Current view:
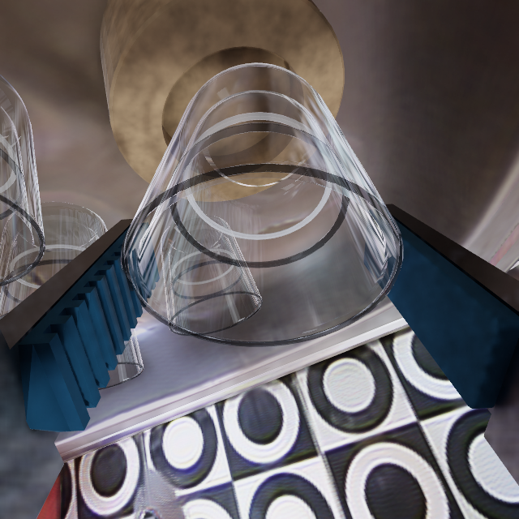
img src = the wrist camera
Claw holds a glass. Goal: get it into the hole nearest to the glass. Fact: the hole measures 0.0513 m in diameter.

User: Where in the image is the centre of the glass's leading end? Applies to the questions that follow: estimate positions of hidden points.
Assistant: (256, 139)
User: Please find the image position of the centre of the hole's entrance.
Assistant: (236, 123)
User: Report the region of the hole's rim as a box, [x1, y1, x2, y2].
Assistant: [162, 46, 304, 177]
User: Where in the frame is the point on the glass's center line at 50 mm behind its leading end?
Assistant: (261, 248)
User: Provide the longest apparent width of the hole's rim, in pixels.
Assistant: 148 px
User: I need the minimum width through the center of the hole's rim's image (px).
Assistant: 123 px
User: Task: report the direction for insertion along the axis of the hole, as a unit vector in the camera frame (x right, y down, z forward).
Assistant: [-0.30, -0.83, 0.47]
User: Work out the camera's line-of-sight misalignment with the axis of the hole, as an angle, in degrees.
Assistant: 40.0 deg
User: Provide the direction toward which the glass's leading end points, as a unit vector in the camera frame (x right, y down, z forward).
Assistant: [-0.03, -0.75, 0.66]
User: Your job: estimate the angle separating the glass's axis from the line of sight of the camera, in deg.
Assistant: 28.5 deg
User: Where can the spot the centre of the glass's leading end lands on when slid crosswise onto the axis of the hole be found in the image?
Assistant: (246, 147)
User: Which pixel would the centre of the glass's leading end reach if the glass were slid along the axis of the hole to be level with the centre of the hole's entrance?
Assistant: (245, 115)
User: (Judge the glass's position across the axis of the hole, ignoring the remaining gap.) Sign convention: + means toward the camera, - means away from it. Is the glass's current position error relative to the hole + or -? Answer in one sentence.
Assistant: The error is +.
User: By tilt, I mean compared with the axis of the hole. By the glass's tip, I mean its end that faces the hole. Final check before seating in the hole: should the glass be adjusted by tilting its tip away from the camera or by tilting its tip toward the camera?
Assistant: It should be adjusted by tilting its tip 16.8° toward the camera.
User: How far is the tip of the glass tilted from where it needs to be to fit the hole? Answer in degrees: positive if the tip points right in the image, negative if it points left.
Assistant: +11.3°
